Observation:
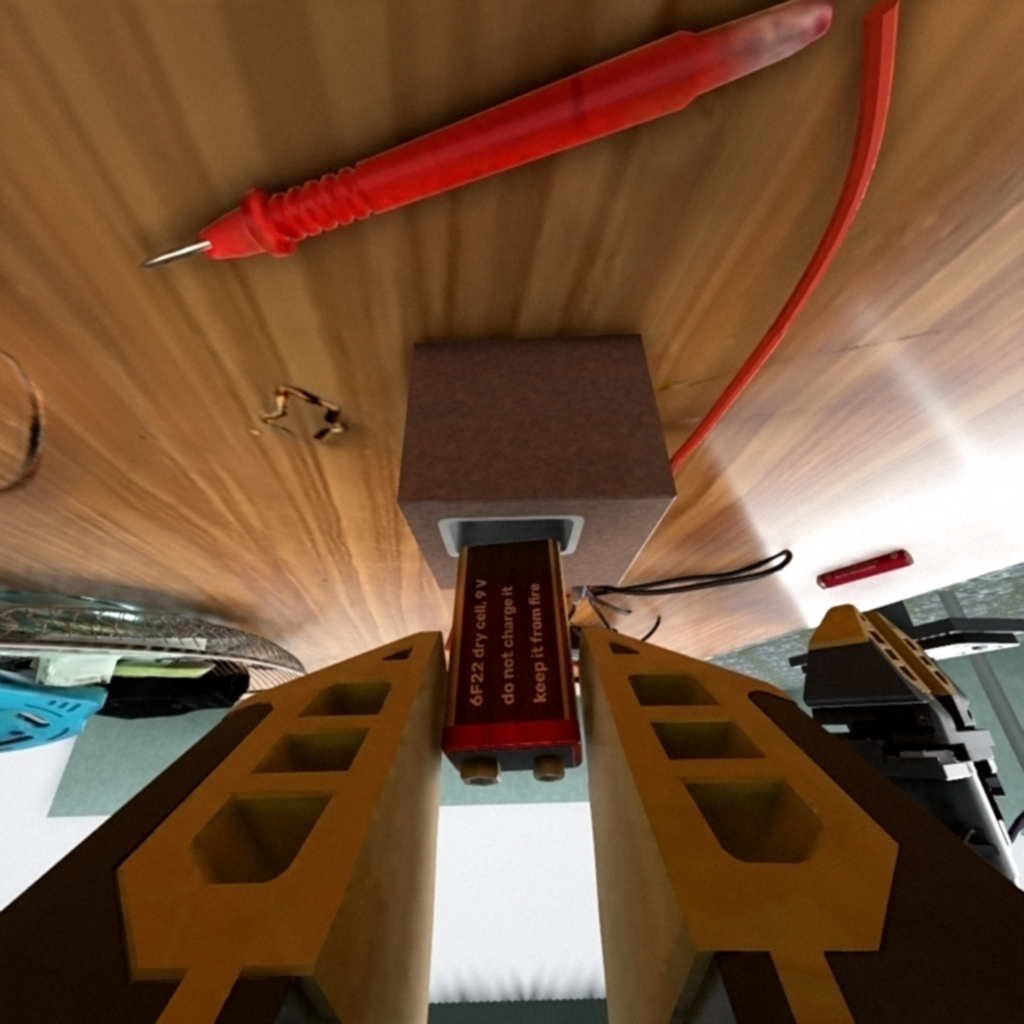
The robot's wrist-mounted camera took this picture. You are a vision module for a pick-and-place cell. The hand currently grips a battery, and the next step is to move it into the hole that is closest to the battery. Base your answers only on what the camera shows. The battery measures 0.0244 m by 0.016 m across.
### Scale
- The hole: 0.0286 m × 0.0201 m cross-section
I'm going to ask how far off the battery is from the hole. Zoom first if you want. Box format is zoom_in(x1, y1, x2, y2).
zoom_in(300, 470, 690, 860)
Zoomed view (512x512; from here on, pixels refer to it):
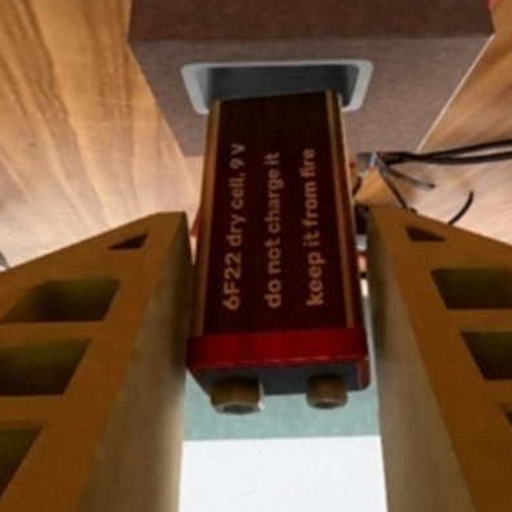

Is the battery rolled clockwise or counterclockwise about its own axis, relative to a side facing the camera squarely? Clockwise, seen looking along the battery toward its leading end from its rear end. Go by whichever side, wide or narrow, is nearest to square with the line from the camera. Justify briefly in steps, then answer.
Across its leading end, its midline runs from x=215, y=124 to x=342, y=112
Square to the camera, that would run from x=214, y=119 to x=341, y=117
So it's rolled about 7° counterclockwise
Answer: counterclockwise

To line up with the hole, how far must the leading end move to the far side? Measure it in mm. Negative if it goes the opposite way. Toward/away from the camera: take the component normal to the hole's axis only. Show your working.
Leading end at x=278, y=118, hole at x=277, y=89
Gap along the axis ≈ 3.3 mm
Pushed straight in, it lands at x=277, y=102
Its miss has a component of 12.9 px to the far side
Scale that way ≈ 2.11 px/mm
Offset = 12.9 / 2.11 = 6.1 mm
Answer: -6.1

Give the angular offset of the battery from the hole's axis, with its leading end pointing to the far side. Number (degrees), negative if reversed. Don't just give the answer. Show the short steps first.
If it were straight, the battery would be seen about 69° from end-on
It's seen about 52° from end-on
Its rear end leans 69 - 52 = 17° to the near side, so its leading end points to the far side
Answer: +17

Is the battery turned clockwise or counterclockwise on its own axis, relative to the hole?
counterclockwise

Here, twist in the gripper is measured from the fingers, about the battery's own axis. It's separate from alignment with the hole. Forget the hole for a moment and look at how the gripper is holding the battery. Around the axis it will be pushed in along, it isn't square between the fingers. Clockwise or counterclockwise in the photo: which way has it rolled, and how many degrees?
counterclockwise, 7 degrees

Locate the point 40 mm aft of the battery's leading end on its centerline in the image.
x=281, y=340

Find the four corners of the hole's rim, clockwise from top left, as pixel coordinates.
x=192, y=67, x=361, y=63, x=349, y=108, x=206, y=112

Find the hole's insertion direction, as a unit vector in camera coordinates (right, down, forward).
[-0.03, -0.89, 0.46]

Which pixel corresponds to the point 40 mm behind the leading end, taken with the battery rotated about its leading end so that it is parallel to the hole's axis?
x=284, y=353
